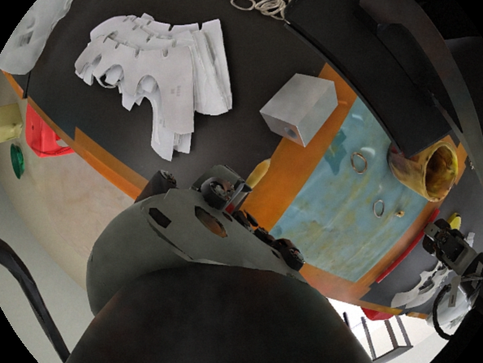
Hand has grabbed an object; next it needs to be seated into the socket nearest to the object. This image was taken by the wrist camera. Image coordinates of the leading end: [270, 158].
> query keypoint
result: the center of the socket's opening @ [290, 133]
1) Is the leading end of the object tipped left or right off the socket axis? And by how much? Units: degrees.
Left, 1°
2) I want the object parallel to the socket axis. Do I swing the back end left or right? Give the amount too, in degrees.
Left, 1°
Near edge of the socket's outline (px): [292, 130]
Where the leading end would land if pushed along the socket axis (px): [289, 135]
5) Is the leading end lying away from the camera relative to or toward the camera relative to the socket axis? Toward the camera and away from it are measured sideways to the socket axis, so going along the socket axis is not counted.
Away
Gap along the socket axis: 26.4 mm
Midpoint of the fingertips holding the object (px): [226, 211]
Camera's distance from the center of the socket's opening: 16.1 cm
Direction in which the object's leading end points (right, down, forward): [0.63, -0.77, 0.10]
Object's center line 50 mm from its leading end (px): [232, 205]
